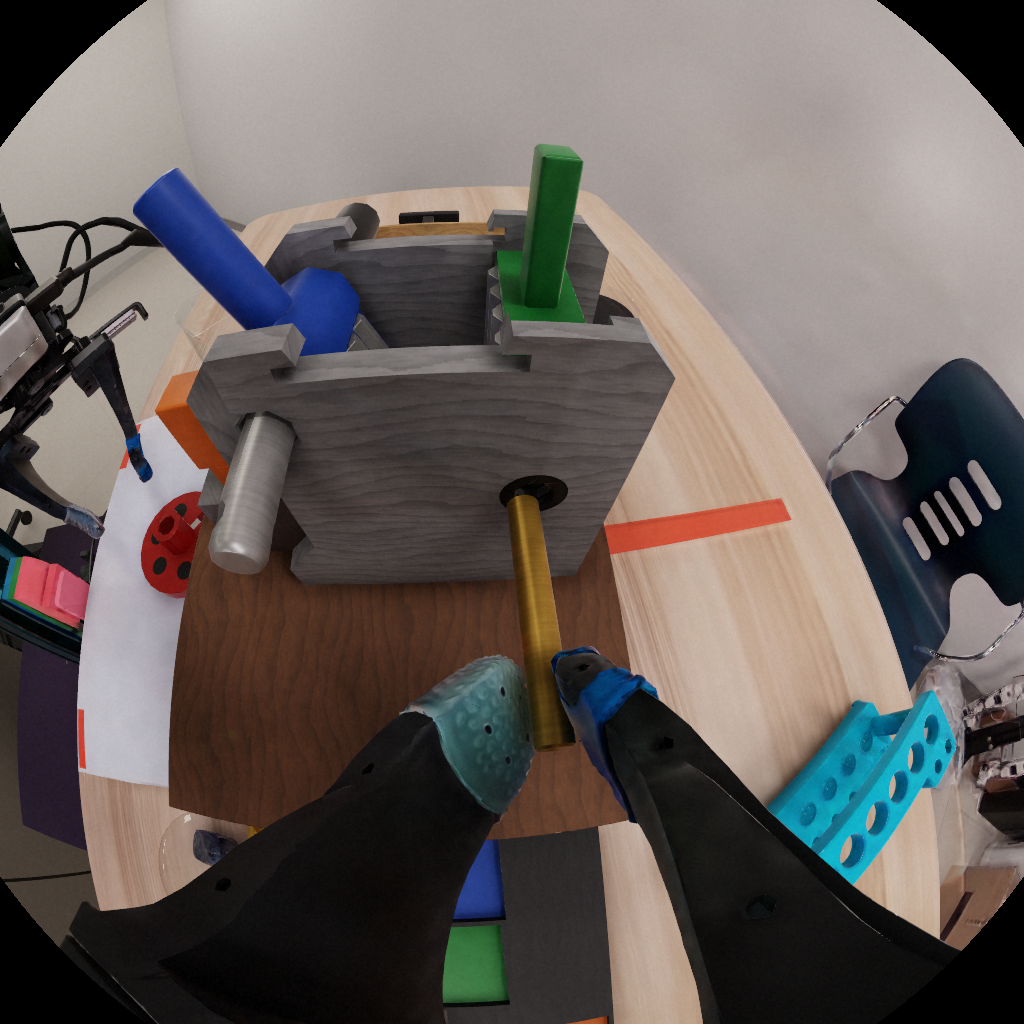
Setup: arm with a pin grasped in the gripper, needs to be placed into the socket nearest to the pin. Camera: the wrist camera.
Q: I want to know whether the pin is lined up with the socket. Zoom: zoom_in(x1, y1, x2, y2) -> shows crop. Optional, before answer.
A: zoom_in(430, 380, 650, 600)
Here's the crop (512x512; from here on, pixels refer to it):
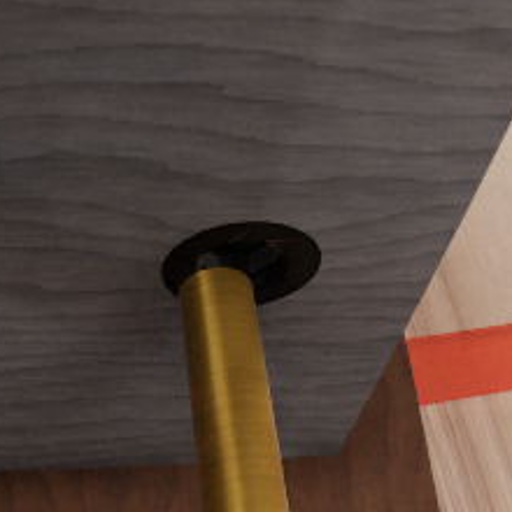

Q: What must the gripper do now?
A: Tilt the pin's tail end 2° to the left and 8° away from the viewer, pivoting on its leading end. Shift the pin 3 mm to the right and 2 mm away from the viewer. Then slide it straight in.

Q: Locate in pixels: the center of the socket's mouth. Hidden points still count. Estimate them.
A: (242, 266)

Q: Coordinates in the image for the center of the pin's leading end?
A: (214, 287)

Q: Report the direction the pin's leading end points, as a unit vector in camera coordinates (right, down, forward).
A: [-0.09, -0.79, 0.61]

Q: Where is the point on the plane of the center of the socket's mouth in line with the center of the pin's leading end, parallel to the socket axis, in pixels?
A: (212, 260)

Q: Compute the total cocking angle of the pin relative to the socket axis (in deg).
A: 8°
